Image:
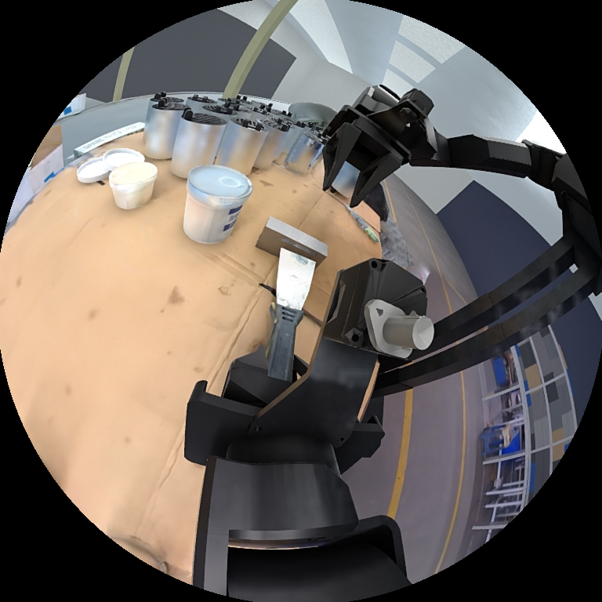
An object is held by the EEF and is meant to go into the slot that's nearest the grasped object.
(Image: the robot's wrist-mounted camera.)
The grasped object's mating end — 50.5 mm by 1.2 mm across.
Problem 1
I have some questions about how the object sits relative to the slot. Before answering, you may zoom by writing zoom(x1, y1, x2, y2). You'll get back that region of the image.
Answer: zoom(220, 210, 430, 420)
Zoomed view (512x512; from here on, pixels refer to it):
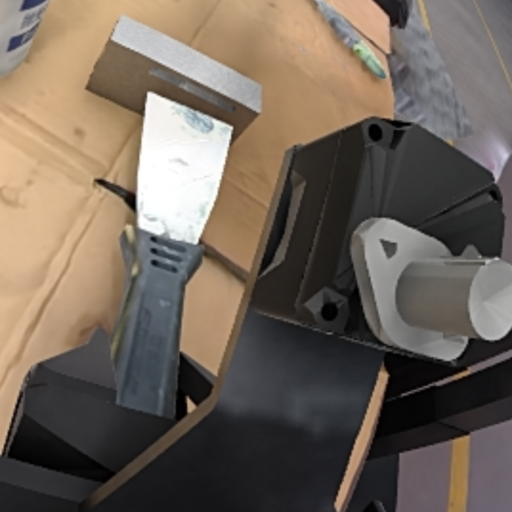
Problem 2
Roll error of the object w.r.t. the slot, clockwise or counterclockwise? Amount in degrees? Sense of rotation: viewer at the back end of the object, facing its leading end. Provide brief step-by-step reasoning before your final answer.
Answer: Across its leading end, its midline runs from (147, 91) to (232, 126)
Matched to the slot, that would run from (149, 88) to (230, 130)
So it's rolled about 6° counterclockwise
Final answer: Counterclockwise, 6 degrees
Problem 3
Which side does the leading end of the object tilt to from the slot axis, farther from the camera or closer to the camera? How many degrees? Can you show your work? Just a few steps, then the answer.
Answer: If it were straight, the object would be seen about 41° from end-on
It's seen about 36° from end-on
Its back end leans 41 - 36 = 5° closer to the camera, so its leading end points farther from the camera
Final answer: Farther, 5 degrees
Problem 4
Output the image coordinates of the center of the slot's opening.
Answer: (193, 89)
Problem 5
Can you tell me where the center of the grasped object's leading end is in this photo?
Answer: (190, 109)
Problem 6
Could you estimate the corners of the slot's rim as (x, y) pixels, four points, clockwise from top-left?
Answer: (152, 65), (237, 107), (232, 113), (148, 72)
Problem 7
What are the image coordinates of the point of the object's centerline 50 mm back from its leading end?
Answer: (178, 170)
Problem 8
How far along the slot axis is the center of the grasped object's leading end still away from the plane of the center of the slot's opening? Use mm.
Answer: 17.8 mm
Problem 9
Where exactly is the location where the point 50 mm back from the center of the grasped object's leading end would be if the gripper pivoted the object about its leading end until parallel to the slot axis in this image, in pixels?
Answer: (178, 177)
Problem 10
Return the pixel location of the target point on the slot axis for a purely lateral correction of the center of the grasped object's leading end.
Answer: (189, 110)
